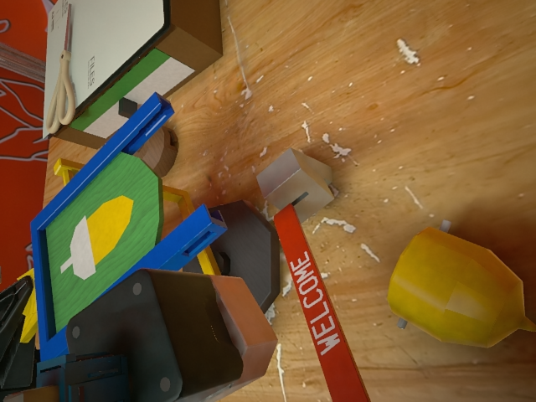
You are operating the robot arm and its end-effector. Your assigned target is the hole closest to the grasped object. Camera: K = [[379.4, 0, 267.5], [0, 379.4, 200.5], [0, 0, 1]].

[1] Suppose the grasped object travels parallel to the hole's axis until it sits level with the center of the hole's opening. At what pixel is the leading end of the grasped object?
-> (281,206)

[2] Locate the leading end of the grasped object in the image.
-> (282,209)

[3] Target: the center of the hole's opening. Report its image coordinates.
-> (297,200)

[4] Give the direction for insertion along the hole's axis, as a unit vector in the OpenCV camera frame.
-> [-0.24, -0.65, 0.72]

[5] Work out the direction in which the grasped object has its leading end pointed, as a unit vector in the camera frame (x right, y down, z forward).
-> [-0.22, -0.66, 0.72]

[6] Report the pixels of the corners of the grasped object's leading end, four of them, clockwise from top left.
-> (272,215), (290,202), (291,203), (274,217)

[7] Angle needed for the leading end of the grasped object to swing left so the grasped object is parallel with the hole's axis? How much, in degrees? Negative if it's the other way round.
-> 1

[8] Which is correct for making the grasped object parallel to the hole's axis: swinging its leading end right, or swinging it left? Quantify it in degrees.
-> Left, 1 degree

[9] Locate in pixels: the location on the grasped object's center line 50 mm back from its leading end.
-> (301,263)

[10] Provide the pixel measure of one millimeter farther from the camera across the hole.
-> 1.0

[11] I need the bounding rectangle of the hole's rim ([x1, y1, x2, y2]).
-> [286, 191, 309, 209]
